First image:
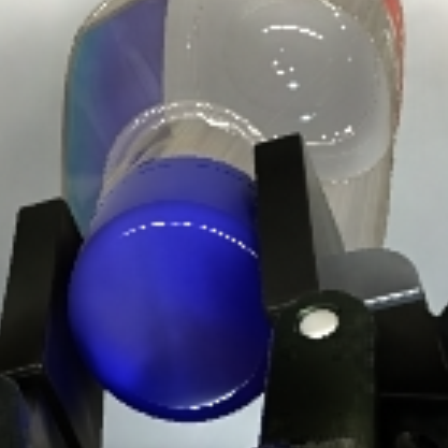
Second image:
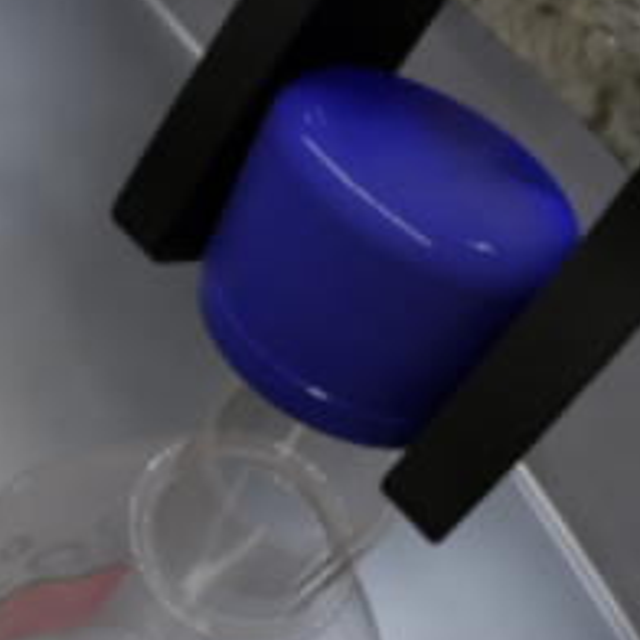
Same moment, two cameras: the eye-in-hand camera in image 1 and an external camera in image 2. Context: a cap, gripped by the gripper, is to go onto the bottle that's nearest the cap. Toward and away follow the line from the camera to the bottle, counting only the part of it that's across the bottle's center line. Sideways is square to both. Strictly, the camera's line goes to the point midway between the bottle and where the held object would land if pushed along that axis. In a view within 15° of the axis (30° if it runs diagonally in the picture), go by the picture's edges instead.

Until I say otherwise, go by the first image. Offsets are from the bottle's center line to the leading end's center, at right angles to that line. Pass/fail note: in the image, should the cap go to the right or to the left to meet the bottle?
To the left
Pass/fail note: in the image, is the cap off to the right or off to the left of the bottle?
Off to the right
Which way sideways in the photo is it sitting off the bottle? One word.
right
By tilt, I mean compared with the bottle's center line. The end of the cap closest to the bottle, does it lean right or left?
It leans left.
